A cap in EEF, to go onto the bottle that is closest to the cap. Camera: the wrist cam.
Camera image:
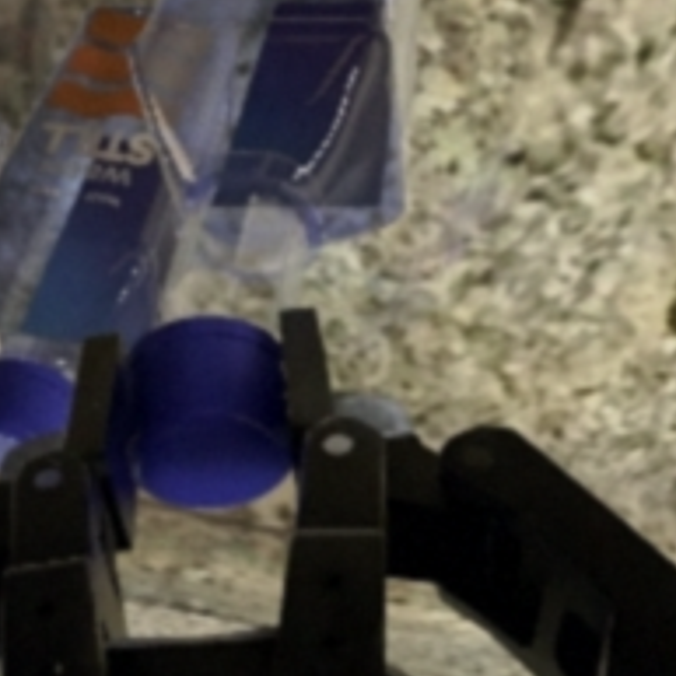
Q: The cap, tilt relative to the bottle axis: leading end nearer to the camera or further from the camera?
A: Further
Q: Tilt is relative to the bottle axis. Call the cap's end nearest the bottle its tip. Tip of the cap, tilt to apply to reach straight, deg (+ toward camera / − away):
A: 7°
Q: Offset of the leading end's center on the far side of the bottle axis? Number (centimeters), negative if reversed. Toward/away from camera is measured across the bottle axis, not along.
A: 0.44
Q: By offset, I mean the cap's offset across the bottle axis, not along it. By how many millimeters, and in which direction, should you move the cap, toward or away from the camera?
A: 4.4 mm toward the camera
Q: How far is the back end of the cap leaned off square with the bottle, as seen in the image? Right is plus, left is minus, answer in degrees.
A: 13°
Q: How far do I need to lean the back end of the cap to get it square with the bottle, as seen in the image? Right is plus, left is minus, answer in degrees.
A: -13°
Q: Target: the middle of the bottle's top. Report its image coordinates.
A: (227,307)
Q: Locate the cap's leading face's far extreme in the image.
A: (196,420)
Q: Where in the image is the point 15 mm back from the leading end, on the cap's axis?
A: (209,436)
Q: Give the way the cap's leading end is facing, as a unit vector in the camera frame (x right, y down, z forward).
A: [-0.06, -0.81, 0.58]
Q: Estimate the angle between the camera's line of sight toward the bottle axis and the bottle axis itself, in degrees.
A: 52
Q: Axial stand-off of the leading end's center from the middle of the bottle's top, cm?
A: 1.29 cm
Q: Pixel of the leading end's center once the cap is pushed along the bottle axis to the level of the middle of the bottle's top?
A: (219,319)
